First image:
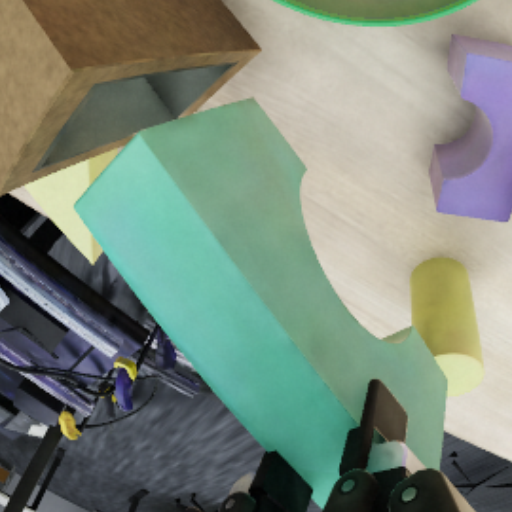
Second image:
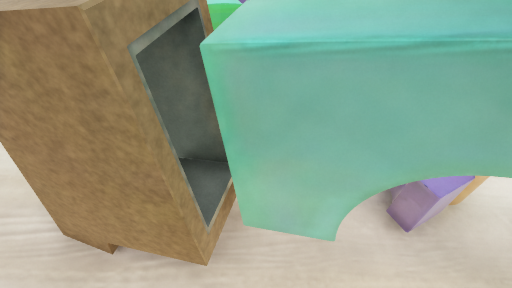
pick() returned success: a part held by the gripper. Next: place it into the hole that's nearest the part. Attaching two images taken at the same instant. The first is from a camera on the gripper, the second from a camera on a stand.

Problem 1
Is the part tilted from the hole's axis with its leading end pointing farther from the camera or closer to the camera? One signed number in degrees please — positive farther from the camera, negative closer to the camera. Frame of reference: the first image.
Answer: -1
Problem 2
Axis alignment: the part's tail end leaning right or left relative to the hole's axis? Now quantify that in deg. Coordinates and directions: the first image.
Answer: 0°
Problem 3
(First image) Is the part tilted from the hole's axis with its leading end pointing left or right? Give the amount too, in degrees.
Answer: 0°
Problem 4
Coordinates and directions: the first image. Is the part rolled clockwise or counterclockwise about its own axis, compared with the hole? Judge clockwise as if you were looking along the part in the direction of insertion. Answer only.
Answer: Clockwise
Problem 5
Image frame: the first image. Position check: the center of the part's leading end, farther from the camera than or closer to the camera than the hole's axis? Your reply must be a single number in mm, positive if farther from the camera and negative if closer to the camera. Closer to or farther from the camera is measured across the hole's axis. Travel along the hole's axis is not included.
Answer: -2.9
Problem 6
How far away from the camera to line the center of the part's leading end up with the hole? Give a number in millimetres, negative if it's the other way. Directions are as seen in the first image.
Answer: 2.9
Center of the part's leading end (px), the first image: (172, 141)
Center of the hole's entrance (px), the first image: (147, 106)
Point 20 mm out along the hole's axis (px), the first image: (180, 150)
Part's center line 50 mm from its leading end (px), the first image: (260, 257)
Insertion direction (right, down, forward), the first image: [-0.59, -0.80, -0.09]
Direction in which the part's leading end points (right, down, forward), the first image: [-0.60, -0.80, -0.10]
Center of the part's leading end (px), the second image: (243, 123)
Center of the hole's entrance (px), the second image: (203, 128)
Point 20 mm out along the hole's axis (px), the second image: (252, 132)
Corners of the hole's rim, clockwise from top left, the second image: (135, 55), (197, 5), (237, 164), (207, 227)
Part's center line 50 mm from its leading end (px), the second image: (389, 135)
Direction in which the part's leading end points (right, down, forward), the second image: [-0.95, -0.10, 0.29]
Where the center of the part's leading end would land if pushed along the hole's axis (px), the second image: (203, 120)
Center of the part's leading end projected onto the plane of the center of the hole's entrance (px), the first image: (145, 105)
